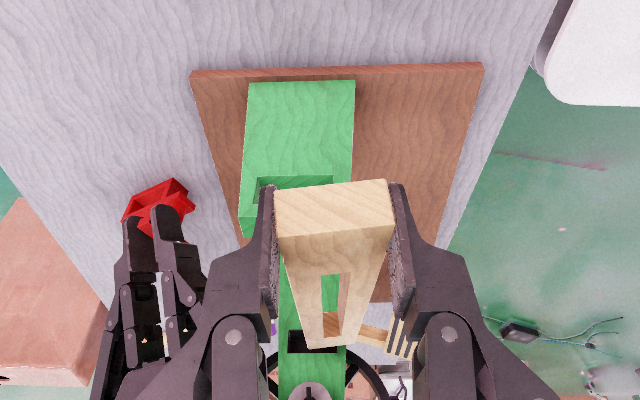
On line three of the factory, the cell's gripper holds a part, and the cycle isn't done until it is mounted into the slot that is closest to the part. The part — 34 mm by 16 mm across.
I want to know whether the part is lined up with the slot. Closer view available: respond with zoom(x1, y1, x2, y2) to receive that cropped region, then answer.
zoom(240, 190, 420, 370)
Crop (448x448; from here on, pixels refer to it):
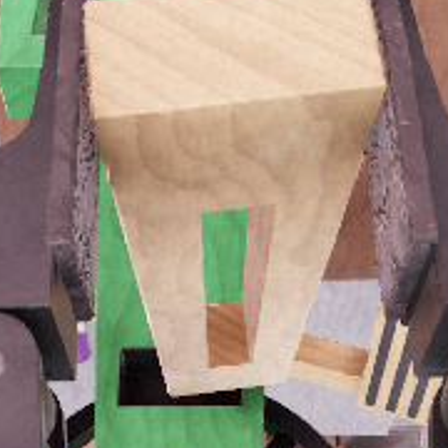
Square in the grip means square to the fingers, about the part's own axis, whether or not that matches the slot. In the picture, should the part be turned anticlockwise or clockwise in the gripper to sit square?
clockwise
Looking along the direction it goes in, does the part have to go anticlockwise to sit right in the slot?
No
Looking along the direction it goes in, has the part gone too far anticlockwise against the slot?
Yes
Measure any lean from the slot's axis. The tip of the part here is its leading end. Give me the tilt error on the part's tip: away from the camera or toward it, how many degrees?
Away from the camera, 14.0°
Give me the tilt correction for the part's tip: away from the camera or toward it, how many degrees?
Toward the camera, 14.0°
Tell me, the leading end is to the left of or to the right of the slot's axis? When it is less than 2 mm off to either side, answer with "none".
Right
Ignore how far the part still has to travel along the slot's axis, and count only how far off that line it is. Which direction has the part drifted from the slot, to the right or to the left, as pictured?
It has drifted to the right.
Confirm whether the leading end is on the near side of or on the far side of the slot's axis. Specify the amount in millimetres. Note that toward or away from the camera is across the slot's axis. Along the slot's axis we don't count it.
0 mm
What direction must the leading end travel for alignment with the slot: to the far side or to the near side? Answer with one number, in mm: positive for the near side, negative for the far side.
0
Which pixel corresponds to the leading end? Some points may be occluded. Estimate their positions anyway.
(224, 361)
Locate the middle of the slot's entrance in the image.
(179, 375)
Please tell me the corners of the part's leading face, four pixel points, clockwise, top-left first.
(164, 340), (278, 326), (287, 382), (169, 397)
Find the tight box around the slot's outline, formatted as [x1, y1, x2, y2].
[118, 347, 238, 404]
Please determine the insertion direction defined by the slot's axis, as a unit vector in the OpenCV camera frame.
[0.03, 0.69, 0.73]
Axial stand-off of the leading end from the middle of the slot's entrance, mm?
6 mm
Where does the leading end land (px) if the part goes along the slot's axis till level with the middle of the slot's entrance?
(225, 370)
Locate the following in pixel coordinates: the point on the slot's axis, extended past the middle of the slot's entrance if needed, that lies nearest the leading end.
(178, 366)
